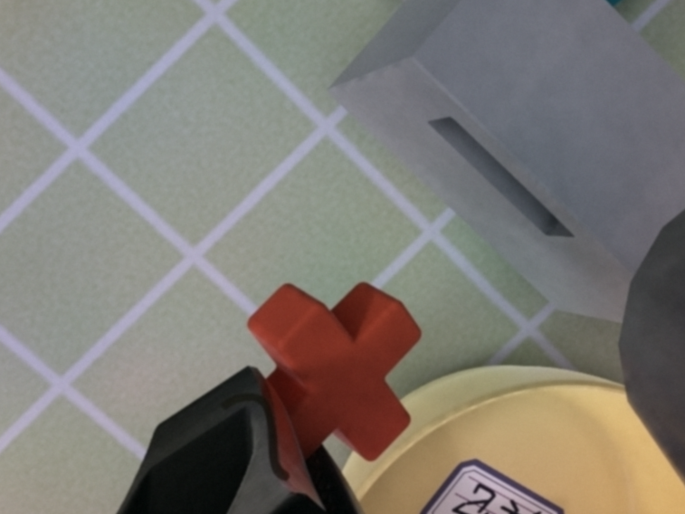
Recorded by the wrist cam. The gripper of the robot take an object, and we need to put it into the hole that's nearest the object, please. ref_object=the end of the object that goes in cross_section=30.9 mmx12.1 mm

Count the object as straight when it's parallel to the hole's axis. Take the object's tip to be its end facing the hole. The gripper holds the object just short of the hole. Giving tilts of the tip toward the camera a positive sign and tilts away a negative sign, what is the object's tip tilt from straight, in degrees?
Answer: -4°

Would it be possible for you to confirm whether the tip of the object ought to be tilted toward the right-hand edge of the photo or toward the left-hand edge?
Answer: It ought to be tilted toward the left-hand edge.

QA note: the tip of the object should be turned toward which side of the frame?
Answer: Left

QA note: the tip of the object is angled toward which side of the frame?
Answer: Right
